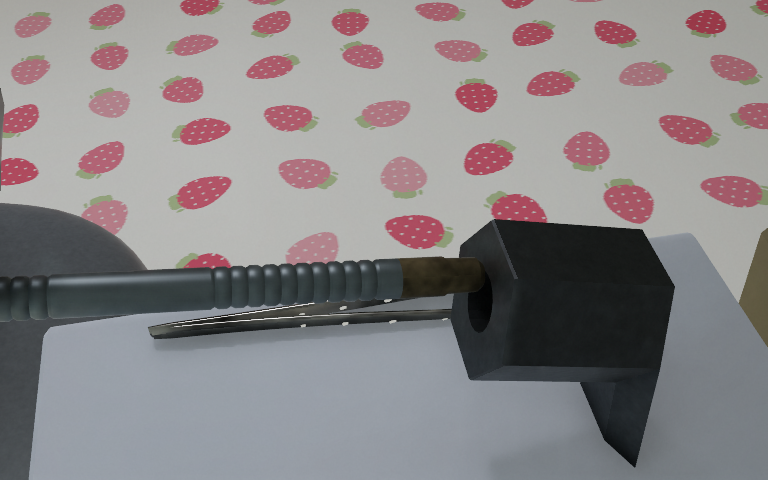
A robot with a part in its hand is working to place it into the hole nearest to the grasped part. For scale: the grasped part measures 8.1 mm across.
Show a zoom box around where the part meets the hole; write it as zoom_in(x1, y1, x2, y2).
zoom_in(350, 150, 560, 360)
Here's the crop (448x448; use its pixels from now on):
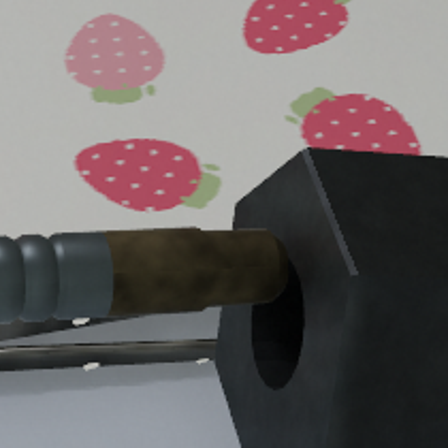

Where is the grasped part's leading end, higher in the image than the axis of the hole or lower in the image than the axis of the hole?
Higher

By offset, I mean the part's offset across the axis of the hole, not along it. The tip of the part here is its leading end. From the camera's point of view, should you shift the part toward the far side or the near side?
The far side

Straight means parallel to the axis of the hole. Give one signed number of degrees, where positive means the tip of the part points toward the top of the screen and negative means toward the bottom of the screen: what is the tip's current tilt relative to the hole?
5.5

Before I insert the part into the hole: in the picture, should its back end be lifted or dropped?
Lifted

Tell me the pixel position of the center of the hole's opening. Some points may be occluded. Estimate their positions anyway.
(276, 322)

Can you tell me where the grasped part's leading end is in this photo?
(279, 265)

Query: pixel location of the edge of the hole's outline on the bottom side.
(274, 390)

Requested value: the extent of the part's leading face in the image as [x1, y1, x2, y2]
[265, 228, 292, 301]

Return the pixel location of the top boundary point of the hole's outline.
(279, 253)

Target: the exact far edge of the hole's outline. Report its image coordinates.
(251, 320)

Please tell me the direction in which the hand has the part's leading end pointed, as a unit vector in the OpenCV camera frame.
[0.96, -0.04, 0.26]

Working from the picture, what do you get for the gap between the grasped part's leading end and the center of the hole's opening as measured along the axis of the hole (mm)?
1.4

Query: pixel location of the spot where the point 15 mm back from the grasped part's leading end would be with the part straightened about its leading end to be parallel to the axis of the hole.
(132, 257)

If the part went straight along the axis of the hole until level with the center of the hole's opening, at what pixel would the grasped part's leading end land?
(292, 265)
